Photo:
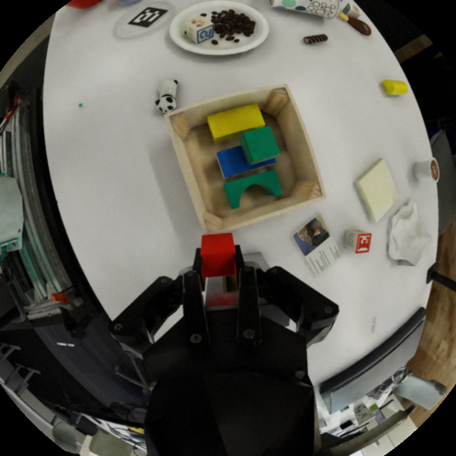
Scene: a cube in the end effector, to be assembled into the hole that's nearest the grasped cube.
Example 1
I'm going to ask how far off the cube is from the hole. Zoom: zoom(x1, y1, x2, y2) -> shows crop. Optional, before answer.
zoom(150, 210, 280, 340)
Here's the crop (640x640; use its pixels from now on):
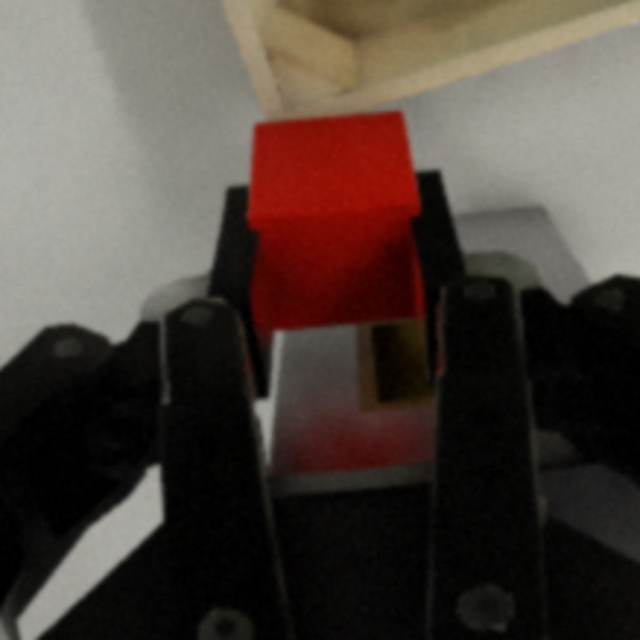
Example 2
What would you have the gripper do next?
Tilt the cube's tail end 19° away from the viewer, pivoting on its leading end. Move the cube 19.4 mm to the right and 11.7 mm toward the viewer. Then slide it straight in.
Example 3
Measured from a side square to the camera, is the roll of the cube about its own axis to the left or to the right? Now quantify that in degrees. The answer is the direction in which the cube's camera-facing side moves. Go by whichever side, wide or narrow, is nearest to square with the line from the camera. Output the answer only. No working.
1° left
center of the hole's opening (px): (450, 353)
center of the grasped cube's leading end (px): (342, 274)
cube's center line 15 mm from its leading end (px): (336, 215)
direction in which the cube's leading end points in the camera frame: [0.05, 0.86, 0.51]
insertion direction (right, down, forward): [0.09, 0.97, 0.20]
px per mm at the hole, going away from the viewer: 2.4
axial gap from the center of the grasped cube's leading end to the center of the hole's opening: 13.9 mm
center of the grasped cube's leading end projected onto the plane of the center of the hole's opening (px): (350, 336)
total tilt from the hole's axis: 19°
